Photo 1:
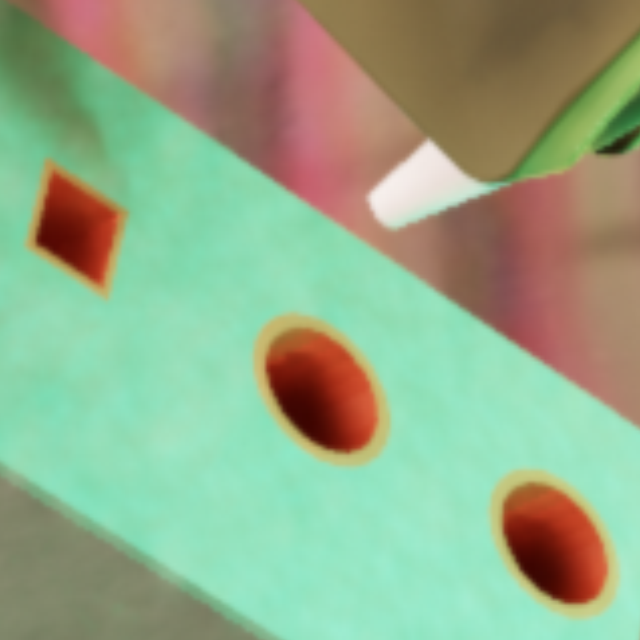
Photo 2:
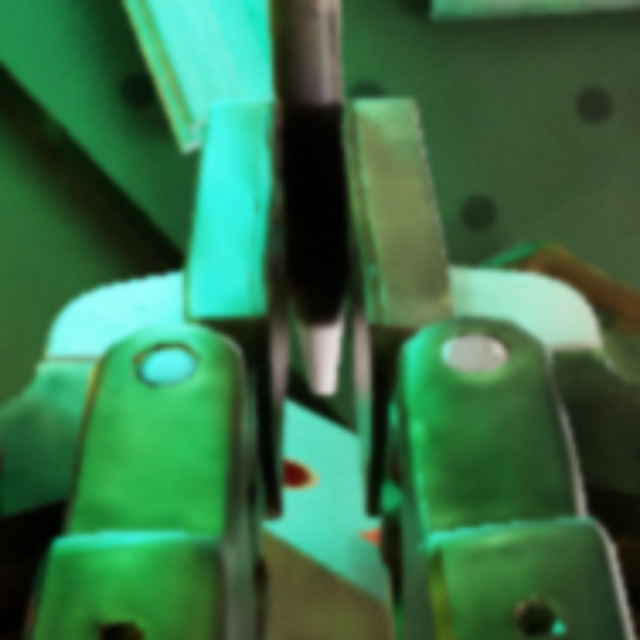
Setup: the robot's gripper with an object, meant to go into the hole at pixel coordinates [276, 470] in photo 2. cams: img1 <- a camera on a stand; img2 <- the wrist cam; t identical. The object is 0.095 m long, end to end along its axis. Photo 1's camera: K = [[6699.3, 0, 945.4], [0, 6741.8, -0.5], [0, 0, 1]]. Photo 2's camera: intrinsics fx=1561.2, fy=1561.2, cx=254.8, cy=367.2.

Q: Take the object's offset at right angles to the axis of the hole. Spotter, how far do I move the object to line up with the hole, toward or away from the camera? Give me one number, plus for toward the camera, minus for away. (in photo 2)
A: -7.3 mm

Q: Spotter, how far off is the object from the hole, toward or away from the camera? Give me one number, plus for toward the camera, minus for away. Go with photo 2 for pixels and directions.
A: +7.3 mm

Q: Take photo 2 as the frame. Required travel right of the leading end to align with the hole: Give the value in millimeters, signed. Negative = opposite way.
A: -3.7

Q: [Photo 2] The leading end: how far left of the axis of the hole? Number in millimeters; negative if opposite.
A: -3.7

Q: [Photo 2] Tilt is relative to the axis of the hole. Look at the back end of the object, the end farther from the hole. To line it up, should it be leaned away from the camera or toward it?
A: Away

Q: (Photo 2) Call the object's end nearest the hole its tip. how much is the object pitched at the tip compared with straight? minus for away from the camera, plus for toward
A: -5.3°

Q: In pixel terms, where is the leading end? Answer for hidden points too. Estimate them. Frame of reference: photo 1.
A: (382, 211)

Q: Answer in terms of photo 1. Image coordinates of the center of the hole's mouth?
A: (322, 390)

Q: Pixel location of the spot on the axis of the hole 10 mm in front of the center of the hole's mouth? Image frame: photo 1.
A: (438, 333)

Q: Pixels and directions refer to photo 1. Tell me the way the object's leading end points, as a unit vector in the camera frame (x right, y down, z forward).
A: [-0.78, 0.47, 0.41]

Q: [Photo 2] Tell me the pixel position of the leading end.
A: (322, 392)

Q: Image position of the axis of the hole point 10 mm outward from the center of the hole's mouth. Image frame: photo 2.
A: (289, 388)

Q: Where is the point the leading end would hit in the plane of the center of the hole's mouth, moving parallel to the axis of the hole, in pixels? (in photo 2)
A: (304, 501)

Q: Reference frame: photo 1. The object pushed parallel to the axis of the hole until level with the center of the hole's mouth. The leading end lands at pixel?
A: (232, 287)
